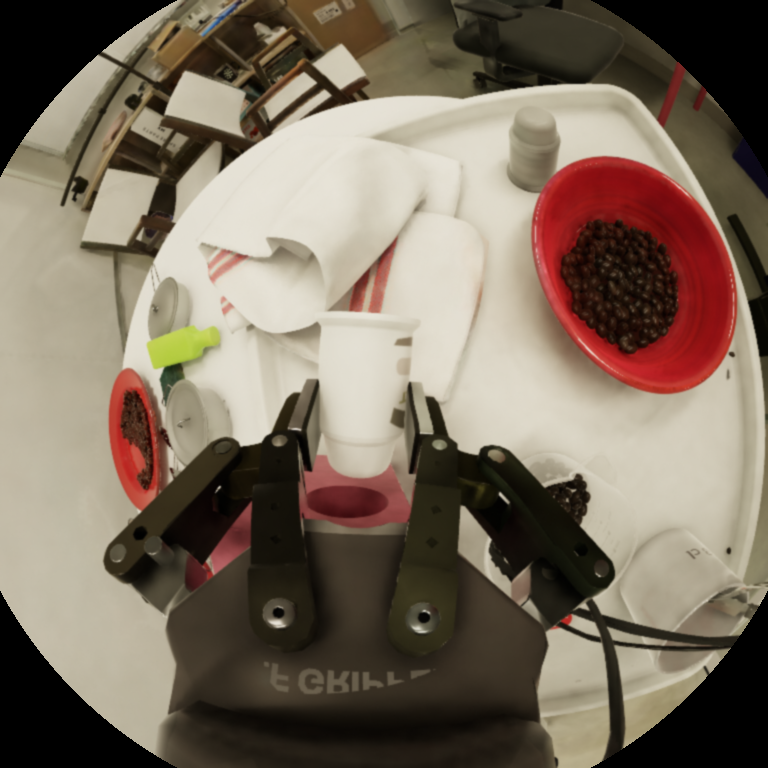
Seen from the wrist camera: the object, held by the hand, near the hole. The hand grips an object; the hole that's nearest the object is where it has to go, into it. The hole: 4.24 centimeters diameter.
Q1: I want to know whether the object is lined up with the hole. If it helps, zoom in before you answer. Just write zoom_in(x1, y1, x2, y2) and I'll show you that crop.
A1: zoom_in(180, 270, 500, 590)
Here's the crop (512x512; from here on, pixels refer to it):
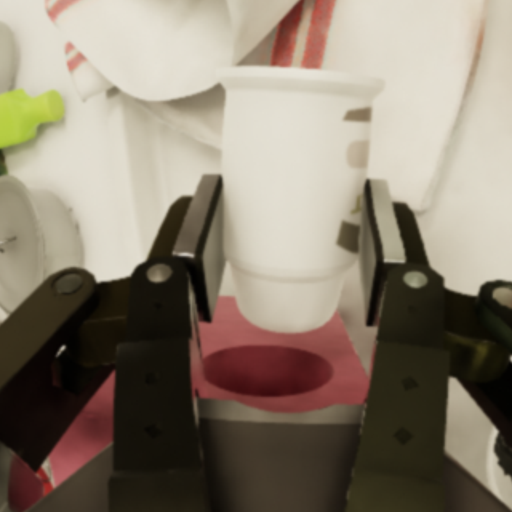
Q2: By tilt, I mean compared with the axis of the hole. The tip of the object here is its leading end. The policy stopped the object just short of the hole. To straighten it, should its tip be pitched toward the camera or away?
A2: Its tip should be pitched toward the camera.
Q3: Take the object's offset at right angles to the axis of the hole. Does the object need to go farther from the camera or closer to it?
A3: Farther from the camera, by 3.9 mm.
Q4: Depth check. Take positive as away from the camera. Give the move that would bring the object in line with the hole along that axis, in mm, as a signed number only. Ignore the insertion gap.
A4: +3.9
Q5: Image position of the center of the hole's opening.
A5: (266, 367)
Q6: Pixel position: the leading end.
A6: (285, 319)
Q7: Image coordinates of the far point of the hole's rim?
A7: (267, 345)
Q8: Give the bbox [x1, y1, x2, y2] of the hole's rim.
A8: [199, 345, 333, 396]
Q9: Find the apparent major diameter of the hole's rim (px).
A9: 135 px
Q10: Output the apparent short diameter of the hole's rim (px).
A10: 52 px
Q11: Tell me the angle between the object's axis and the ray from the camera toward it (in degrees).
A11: 65°
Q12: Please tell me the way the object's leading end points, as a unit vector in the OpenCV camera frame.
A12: [-0.07, 0.99, 0.15]
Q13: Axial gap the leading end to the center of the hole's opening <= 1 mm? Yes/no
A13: no
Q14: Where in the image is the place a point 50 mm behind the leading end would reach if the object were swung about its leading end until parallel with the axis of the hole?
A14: (292, 150)
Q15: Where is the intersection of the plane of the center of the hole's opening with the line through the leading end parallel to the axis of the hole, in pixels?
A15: (284, 373)
